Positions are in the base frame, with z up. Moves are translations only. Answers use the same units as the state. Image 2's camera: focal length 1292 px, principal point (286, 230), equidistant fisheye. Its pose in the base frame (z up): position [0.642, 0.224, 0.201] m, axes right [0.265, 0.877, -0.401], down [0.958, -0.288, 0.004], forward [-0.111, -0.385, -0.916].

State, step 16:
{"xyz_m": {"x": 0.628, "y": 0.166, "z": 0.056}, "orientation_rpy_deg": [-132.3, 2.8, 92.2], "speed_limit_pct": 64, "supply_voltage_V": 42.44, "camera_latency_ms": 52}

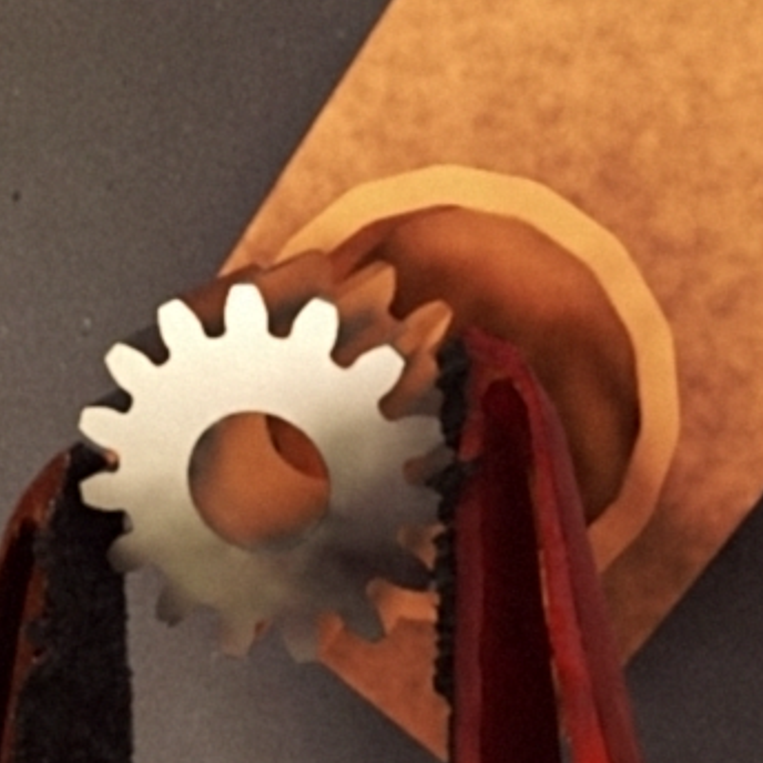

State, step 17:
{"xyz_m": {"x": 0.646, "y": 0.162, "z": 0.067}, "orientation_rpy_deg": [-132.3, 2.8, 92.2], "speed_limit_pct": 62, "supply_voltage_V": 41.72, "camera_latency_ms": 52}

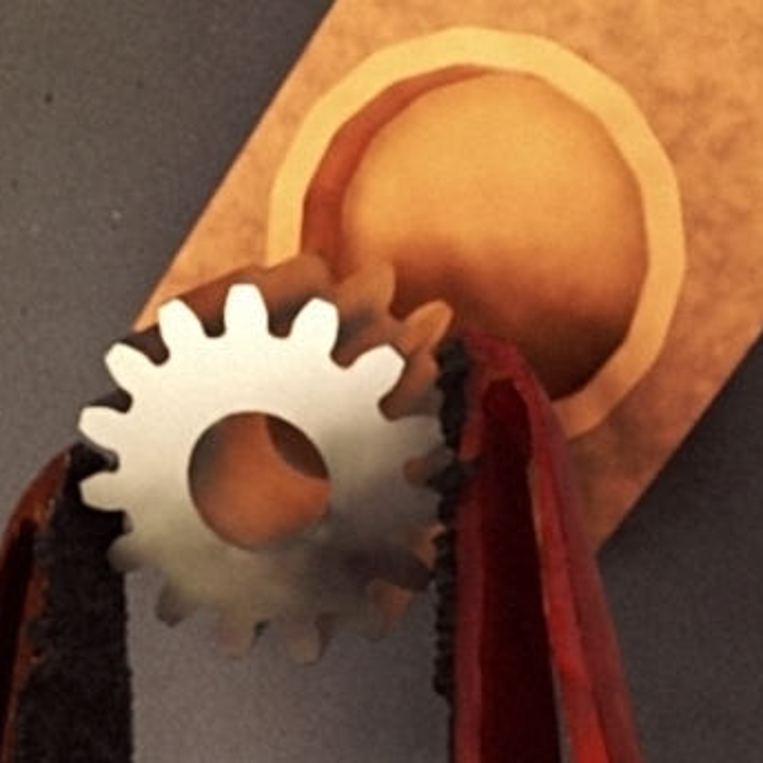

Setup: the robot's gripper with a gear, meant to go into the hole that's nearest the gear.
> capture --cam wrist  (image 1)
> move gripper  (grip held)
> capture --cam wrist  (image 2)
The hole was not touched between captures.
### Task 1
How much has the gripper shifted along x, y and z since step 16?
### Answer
{"x": 0.018, "y": -0.004, "z": 0.011}
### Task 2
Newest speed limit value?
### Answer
62%
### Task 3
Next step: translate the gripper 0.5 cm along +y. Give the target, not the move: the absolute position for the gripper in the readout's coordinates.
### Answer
{"x": 0.646, "y": 0.167, "z": 0.067}
